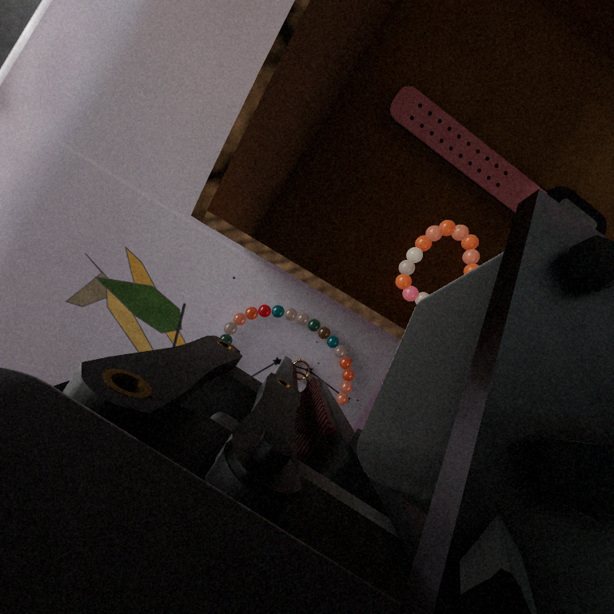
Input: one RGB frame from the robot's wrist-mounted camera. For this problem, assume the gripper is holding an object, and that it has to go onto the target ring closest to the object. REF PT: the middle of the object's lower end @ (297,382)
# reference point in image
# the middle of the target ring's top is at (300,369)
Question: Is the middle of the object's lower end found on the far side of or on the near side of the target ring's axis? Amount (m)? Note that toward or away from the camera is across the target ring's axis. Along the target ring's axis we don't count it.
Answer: near side, 0.0010 m
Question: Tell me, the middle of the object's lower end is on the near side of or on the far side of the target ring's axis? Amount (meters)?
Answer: near side, 0.0010 m
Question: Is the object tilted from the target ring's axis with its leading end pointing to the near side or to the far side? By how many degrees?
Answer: Can't tell exactly from this view: probably between 20° to the near side and 18° to the far side. A closer look or another angle would help.
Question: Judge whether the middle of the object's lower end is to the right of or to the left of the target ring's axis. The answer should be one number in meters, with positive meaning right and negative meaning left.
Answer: -0.0026
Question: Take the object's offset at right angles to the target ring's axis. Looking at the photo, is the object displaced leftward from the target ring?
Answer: Yes
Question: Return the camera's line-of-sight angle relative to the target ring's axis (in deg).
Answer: 17°
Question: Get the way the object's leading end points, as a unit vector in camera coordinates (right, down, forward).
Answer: [-0.08, 0.04, 1.00]
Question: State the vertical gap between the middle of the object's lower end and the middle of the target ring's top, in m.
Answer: 0.0252 m
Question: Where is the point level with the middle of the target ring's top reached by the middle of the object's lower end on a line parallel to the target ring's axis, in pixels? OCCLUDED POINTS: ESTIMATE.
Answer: (295,369)
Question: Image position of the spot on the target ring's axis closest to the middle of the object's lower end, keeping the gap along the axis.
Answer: (302,383)
